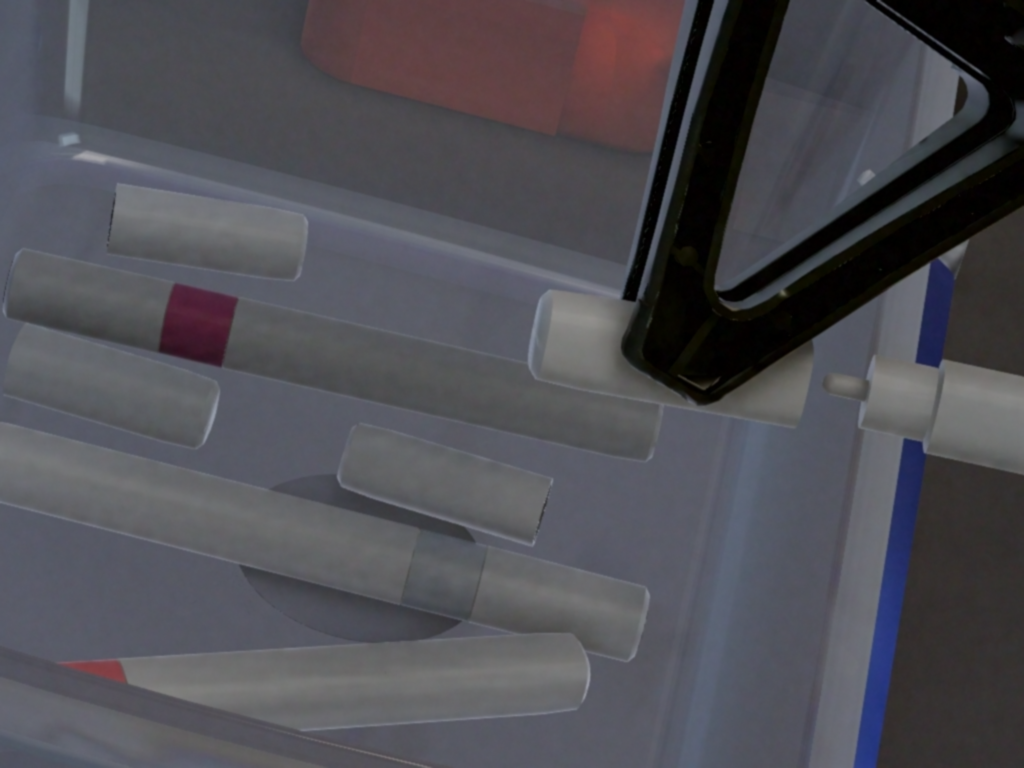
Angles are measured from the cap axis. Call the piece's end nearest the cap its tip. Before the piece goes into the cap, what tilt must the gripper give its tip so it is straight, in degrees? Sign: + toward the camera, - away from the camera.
+6°
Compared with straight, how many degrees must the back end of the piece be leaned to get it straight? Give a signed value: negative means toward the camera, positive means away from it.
+6°
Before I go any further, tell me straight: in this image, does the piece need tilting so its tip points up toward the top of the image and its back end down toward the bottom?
No
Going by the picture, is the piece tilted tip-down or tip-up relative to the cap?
tip-up
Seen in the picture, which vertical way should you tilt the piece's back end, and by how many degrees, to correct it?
Up, 2°
